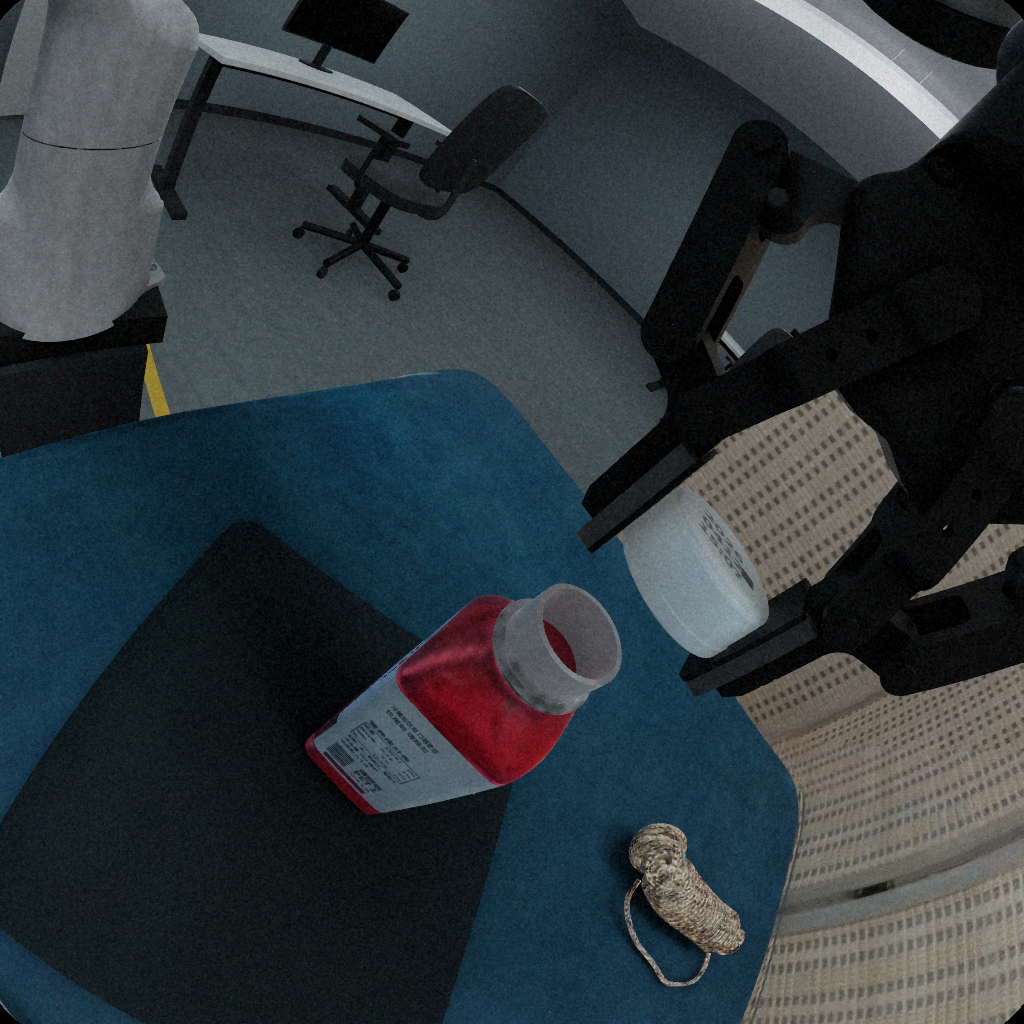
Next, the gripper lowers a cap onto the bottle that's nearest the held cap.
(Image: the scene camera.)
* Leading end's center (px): (673, 587)
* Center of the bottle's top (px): (582, 632)
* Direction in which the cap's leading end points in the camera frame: [-0.64, 0.58, 0.50]
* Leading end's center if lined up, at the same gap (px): (671, 575)
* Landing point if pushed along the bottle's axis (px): (583, 643)
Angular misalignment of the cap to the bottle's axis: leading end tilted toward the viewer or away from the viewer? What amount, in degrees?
6 degrees toward
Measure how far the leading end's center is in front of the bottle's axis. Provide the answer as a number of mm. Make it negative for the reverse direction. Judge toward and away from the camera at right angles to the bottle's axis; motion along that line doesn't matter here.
2.4
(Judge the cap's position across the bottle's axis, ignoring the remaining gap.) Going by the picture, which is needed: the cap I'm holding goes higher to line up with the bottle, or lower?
higher
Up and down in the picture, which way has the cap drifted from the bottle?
Down
